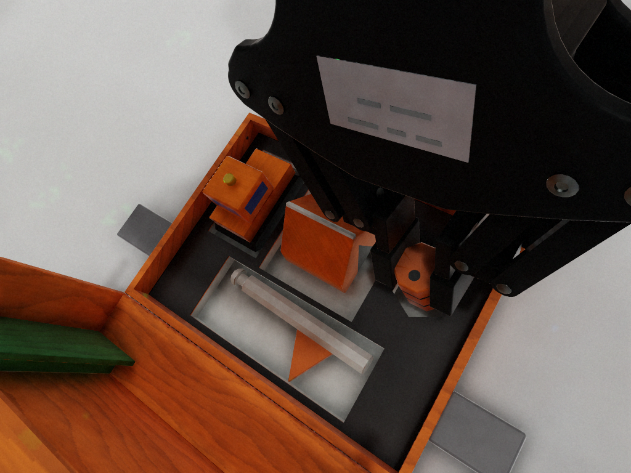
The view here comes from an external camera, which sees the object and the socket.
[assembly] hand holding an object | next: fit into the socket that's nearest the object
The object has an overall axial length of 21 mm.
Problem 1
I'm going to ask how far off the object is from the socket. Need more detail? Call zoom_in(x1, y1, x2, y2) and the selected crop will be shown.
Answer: zoom_in(390, 220, 530, 360)
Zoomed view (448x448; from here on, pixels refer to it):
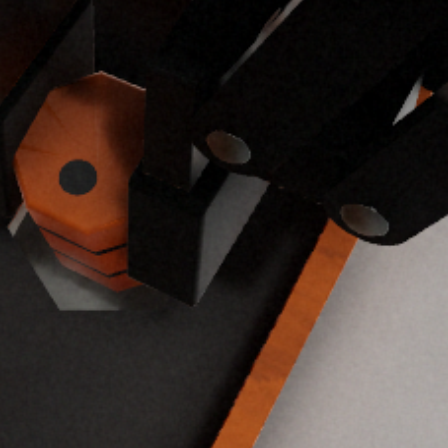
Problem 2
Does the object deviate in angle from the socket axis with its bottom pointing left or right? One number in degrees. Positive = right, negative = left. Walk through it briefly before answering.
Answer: Bottom at [123, 218]
20 mm back along its center line: [94, 153]
If it were straight, that would be at [123, 167]
The difference has a component of 27.4 px left
At about 11.2 px/mm, that's 27.4 / 11.2 = 2.4 mm
Its upper end leans asin(2.4 / 20) = 7° that way, so its bottom points right
Answer: 7
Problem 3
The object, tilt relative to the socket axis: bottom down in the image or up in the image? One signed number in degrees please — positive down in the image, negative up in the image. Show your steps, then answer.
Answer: Bottom at [123, 218]
20 mm back along its center line: [94, 153]
If it were straight, that would be at [123, 167]
The difference has a component of 16.5 px up in the image
At about 10.46 px/mm, that's 16.5 / 10.46 = 1.6 mm
Its upper end leans asin(1.6 / 20) = 5° that way, so its bottom points down in the image
Answer: 5
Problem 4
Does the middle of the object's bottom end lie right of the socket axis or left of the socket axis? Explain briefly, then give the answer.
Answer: Bottom at [123, 218], socket at [106, 225]
Gap along the axis ≈ 1.6 mm
Pushed straight in, it lands at [123, 221]
Its miss has a component of 17.5 px right
Scale that way ≈ 9.7 px/mm
Offset = 17.5 / 9.7 = 1.8 mm
Answer: right
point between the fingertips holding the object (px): [110, 197]
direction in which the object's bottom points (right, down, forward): [0.36, 0.41, 0.84]
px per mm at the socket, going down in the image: 9.2
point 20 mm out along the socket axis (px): [103, 175]
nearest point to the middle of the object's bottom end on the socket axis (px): [105, 221]
